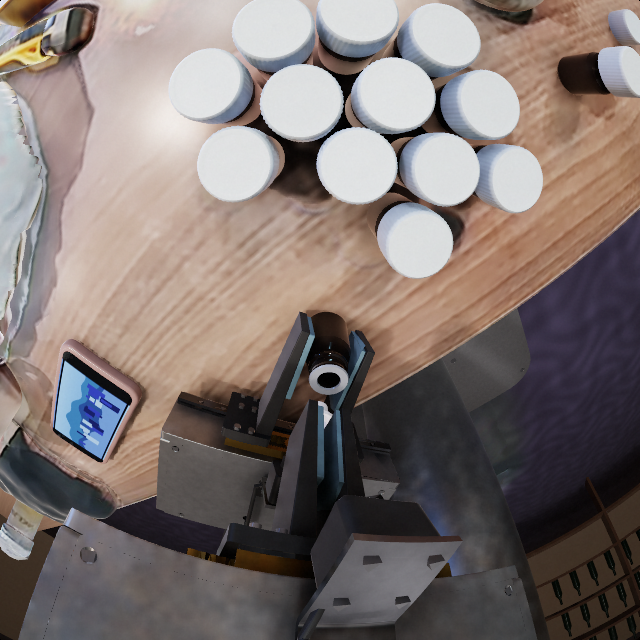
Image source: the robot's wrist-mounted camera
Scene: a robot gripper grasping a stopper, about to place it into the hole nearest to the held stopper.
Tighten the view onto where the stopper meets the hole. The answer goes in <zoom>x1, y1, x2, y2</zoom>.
<zoom>280, 360, 380, 460</zoom>
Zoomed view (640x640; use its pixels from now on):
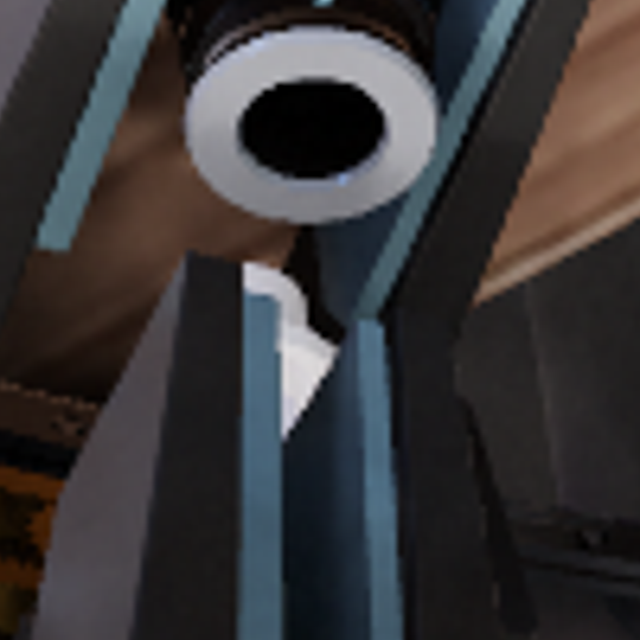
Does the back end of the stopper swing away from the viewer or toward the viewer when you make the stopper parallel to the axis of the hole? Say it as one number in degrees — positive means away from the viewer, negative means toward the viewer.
+5
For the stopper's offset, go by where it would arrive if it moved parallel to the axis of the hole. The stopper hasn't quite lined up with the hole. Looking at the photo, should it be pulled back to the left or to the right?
It should be pulled back to the right.
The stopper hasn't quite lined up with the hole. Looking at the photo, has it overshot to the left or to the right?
It has overshot to the left.
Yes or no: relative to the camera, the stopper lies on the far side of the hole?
Yes
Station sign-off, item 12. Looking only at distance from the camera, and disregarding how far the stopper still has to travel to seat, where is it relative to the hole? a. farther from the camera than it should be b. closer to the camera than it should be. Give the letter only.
a
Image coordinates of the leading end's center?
x=242, y=310
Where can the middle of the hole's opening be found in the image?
x=312, y=135
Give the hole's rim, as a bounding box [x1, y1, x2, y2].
[239, 80, 385, 187]
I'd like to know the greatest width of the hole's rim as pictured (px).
146 px
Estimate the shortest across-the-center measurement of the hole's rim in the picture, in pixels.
106 px
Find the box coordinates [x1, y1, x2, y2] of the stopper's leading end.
[178, 262, 306, 356]
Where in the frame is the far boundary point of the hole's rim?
x=313, y=188
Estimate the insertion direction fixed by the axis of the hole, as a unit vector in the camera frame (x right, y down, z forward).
[-0.02, -0.52, 0.85]
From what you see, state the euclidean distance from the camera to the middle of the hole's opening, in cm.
14.9 cm
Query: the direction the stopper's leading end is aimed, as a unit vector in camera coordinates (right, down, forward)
[-0.02, -0.44, 0.90]
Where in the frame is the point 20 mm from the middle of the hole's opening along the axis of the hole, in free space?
x=323, y=335
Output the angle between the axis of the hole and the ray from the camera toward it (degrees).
43°
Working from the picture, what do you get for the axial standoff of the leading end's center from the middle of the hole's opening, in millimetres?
3 mm
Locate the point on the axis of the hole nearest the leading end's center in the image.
x=313, y=159
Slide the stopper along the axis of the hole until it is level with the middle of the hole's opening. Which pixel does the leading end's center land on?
x=241, y=286
